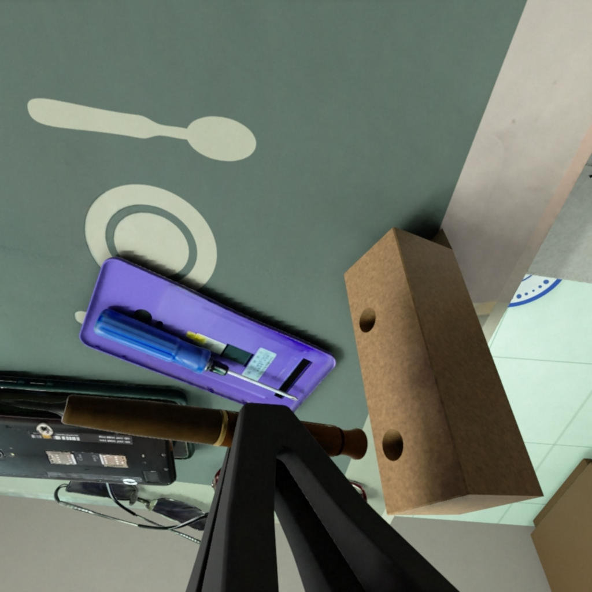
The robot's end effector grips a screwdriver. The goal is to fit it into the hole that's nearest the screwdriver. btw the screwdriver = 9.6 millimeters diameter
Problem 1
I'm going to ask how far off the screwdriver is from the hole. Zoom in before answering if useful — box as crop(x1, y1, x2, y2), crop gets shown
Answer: crop(280, 370, 460, 550)
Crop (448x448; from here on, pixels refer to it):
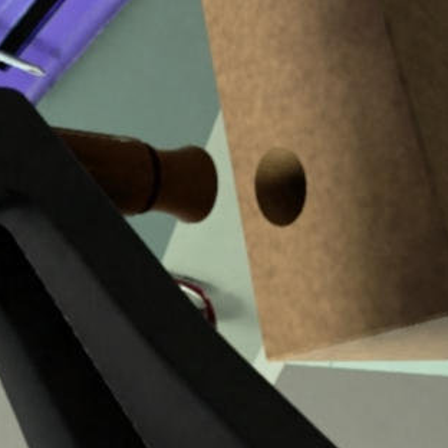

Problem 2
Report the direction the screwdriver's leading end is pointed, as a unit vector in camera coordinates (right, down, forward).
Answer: [0.86, 0.25, 0.45]

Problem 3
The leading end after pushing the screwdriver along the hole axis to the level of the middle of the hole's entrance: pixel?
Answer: (326, 196)

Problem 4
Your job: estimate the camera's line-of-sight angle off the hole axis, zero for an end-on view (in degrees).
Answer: 48

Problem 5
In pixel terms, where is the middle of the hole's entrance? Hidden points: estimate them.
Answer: (279, 186)

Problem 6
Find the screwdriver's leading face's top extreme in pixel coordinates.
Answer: (199, 145)

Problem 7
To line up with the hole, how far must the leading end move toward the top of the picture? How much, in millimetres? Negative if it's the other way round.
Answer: 1

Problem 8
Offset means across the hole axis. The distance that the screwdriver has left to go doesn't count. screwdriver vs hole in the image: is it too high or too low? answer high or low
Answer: low

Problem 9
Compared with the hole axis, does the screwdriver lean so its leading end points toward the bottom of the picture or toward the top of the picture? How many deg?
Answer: 1° down

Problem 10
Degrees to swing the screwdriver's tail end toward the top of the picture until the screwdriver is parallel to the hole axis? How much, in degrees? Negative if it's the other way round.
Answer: -1

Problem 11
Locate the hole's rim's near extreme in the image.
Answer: (307, 188)

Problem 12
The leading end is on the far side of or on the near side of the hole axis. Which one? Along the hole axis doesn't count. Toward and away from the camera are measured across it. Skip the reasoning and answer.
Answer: Near side

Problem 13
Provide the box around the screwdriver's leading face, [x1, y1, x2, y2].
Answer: [174, 145, 221, 224]

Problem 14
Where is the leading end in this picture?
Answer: (197, 184)
